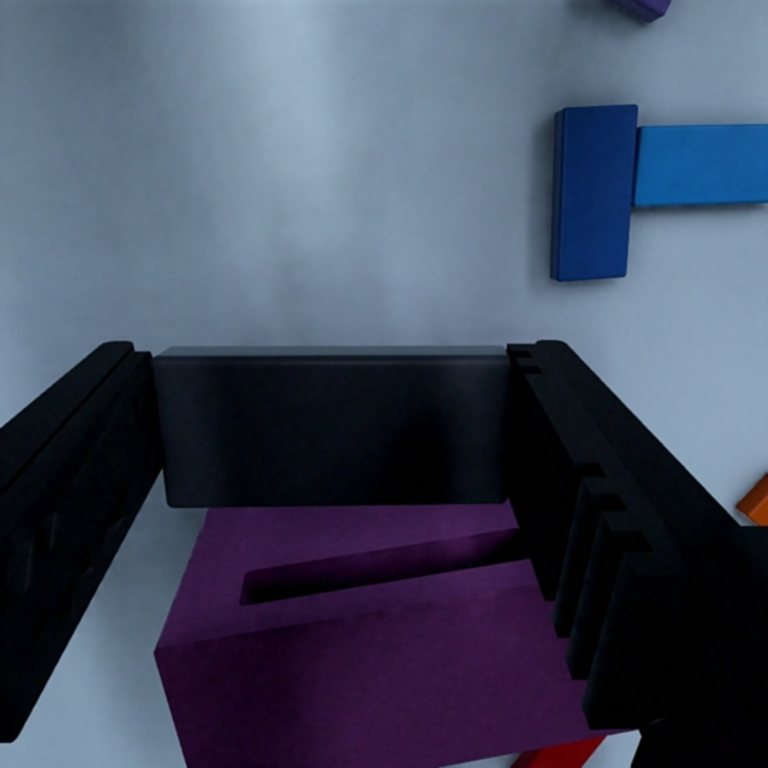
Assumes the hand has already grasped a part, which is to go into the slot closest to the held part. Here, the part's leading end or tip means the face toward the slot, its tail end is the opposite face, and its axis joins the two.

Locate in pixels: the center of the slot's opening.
x=387, y=564
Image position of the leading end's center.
x=340, y=496
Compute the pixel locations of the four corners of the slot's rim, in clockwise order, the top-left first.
x=245, y=571, x=519, y=527, x=538, y=557, x=237, y=606
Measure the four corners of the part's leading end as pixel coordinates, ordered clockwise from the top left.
x=181, y=485, x=496, y=482, x=509, y=506, x=164, y=511
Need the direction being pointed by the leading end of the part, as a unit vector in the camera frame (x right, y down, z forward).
[-0.01, 0.96, 0.29]
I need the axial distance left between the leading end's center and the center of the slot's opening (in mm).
17 mm
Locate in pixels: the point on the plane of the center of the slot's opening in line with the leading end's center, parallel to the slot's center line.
x=356, y=602
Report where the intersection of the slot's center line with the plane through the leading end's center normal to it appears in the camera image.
x=374, y=465
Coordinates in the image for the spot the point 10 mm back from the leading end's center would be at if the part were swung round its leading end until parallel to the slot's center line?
x=329, y=425
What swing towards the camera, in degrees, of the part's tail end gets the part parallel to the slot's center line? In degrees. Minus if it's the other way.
0
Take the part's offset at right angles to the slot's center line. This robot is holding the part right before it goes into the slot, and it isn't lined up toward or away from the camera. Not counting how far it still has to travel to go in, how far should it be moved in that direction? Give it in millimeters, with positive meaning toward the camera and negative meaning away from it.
-8 mm
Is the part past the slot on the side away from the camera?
No
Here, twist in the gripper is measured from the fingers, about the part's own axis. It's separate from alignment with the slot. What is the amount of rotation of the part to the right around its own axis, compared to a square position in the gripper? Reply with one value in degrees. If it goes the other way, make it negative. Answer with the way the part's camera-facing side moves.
0
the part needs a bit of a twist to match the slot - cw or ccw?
ccw
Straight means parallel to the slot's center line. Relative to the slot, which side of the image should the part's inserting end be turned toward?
Right
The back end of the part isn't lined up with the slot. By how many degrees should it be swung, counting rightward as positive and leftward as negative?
-7°
